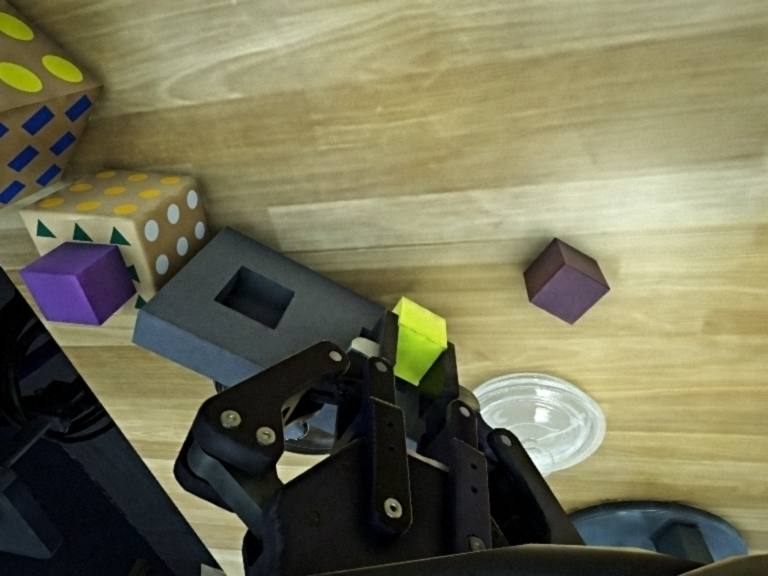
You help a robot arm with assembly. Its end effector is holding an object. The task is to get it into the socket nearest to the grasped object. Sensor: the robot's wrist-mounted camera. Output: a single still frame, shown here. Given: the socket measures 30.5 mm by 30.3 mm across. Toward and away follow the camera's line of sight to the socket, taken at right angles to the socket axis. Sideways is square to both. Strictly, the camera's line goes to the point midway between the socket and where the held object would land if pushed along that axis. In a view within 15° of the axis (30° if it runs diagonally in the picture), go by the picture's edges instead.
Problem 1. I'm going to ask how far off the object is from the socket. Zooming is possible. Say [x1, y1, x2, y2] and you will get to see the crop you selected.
[320, 300, 460, 440]
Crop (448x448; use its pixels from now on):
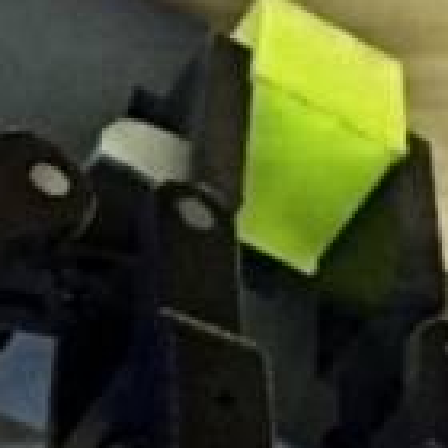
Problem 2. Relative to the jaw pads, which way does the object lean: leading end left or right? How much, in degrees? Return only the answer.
0°
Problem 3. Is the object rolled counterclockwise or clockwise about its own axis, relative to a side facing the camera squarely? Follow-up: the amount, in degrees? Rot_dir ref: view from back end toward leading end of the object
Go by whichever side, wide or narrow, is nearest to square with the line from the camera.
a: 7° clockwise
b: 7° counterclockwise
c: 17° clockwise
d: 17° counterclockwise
d
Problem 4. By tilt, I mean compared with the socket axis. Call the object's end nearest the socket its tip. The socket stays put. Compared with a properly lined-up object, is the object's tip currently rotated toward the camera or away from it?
The tip is rotated 8° toward the camera.
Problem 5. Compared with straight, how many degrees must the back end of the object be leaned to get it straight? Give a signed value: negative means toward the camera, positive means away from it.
-8°
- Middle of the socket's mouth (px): [200, 187]
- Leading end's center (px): [243, 189]
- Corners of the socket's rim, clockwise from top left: [135, 84], [293, 164], [272, 300], [95, 213]
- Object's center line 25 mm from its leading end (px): [328, 73]
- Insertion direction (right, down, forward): [-0.46, 0.69, 0.56]
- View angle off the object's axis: 58°
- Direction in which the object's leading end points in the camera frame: [-0.49, 0.76, 0.43]
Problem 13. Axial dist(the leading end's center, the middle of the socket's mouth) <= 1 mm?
No
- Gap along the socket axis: 0.53 cm
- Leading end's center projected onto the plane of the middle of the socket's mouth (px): [227, 209]
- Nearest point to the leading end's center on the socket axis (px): [216, 167]
